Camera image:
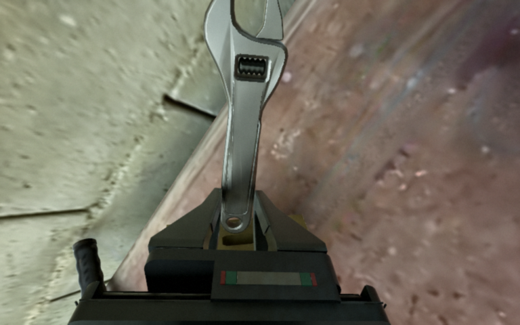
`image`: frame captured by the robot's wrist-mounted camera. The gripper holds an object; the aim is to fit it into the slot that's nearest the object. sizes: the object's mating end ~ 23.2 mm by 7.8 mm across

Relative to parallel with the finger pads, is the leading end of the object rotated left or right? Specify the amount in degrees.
left, 1 degree

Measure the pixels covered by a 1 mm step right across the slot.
1.3

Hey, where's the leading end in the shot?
(234, 231)

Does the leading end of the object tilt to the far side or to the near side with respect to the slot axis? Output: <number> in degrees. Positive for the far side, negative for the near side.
-1

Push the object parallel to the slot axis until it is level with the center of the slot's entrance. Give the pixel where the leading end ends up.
(234, 238)

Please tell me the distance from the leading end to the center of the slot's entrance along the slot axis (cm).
0.75 cm

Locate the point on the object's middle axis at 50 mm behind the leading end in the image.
(239, 178)

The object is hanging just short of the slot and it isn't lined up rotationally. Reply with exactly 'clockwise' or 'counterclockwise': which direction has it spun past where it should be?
clockwise

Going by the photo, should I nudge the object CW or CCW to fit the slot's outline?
Nudge it 5° CCW.

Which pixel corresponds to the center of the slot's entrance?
(239, 239)

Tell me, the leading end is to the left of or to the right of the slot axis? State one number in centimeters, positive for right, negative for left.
-0.36

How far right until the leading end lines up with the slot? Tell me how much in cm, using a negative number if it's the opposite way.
0.36

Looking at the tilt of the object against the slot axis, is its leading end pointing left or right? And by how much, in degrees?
left, 4 degrees

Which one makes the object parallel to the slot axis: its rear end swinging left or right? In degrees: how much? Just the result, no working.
left, 4 degrees
